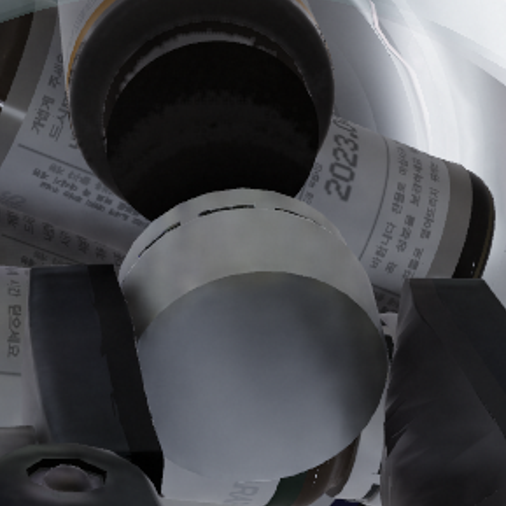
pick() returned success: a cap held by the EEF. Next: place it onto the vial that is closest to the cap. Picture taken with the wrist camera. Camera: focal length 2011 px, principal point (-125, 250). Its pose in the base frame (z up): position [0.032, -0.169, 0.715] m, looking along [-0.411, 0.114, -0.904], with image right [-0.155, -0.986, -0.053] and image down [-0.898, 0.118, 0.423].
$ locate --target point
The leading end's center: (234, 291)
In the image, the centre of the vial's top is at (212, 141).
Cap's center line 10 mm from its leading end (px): (250, 357)
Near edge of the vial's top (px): (187, 43)
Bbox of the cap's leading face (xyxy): [115, 188, 355, 388]
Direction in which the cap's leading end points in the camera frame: [0.02, -0.52, 0.85]
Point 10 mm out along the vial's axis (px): (224, 187)
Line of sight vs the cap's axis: 34°
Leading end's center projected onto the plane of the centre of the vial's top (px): (228, 265)
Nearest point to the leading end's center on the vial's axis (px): (218, 164)
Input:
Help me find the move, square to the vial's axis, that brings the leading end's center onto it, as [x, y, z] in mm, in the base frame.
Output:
[12.0, 0.4, 0.0]
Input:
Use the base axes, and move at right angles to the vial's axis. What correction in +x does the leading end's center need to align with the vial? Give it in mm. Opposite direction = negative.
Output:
12
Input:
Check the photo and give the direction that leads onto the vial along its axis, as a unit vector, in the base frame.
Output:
[0.00, 0.00, -1.00]
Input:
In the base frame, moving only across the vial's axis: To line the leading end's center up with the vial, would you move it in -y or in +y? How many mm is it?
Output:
0 mm
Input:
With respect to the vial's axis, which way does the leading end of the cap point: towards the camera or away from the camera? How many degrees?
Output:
Towards, 7°
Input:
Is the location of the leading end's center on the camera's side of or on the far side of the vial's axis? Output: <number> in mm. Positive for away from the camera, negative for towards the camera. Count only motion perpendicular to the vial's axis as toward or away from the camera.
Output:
12
